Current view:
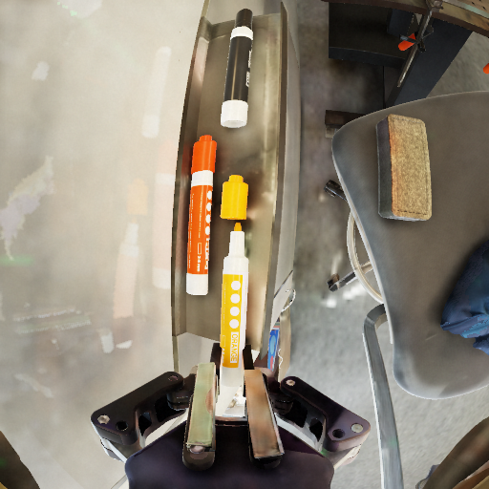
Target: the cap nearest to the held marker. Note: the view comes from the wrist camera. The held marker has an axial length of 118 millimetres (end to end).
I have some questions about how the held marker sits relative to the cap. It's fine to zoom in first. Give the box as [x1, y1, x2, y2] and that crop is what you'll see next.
[180, 190, 280, 290]
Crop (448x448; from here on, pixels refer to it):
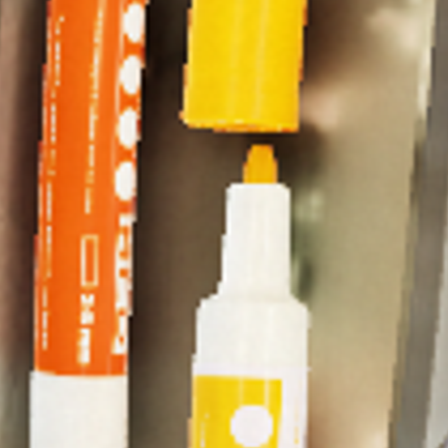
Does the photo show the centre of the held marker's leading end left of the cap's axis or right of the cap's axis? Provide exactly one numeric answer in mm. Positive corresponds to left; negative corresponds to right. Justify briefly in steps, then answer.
Leading end at (261, 147), cap at (239, 126)
Gap along the axis ≈ 3.0 mm
Pushed straight in, it lands at (263, 128)
Its miss has a component of 23.6 px right
Scale that way ≈ 6.41 px/mm
Offset = 23.6 / 6.41 = 3.7 mm
Final answer: -3.7
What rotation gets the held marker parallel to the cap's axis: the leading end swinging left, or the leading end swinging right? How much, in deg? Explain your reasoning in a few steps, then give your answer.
Leading end at (261, 147)
30 mm back along its center line: (253, 340)
If it were straight, that would be at (248, 338)
The difference has a component of 4.4 px right
At about 6.46 px/mm, that's 4.4 / 6.46 = 0.7 mm
Its back end leans asin(0.7 / 30) = 1° that way, so its leading end points left
Final answer: 1 degree right
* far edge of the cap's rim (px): (239, 129)
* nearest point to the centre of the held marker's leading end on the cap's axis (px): (238, 145)
